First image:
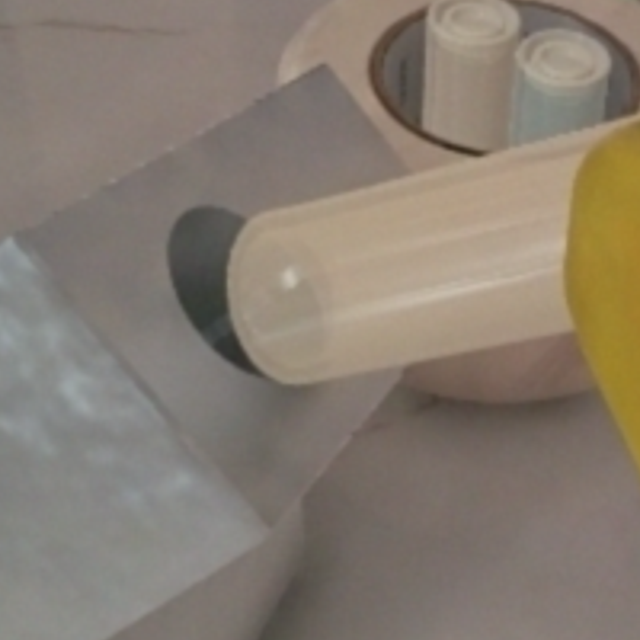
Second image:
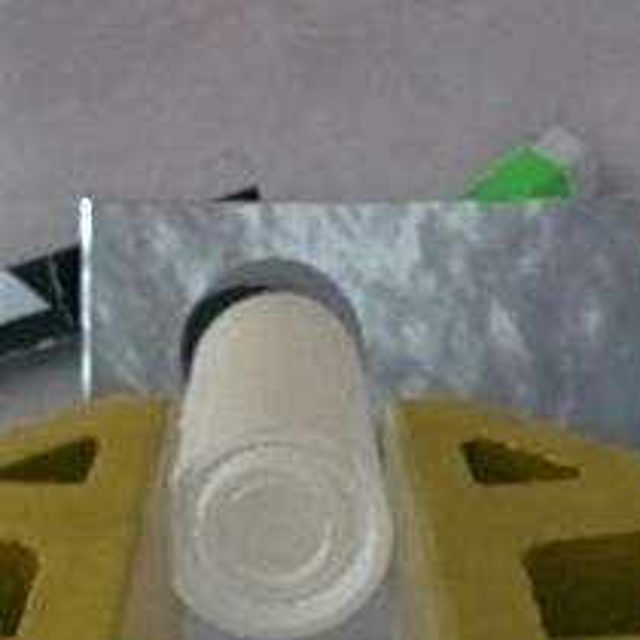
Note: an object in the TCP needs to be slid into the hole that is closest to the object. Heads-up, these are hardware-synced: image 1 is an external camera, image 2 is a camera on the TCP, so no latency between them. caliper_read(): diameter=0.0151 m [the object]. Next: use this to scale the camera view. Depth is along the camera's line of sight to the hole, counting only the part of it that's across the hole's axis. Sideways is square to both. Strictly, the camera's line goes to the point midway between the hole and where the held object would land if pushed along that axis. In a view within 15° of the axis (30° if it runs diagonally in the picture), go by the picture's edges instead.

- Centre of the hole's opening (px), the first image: [248, 292]
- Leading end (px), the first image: [287, 298]
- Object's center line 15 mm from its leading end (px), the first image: [431, 265]
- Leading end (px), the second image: [277, 374]
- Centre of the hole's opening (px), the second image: [274, 350]
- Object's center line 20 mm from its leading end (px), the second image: [276, 440]
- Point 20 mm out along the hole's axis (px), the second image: [304, 334]
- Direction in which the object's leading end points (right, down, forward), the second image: [-0.04, 0.03, 1.00]
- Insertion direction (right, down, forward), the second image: [-0.17, 0.33, 0.93]
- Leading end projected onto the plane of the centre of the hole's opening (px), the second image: [273, 375]
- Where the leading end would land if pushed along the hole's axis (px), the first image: [265, 314]
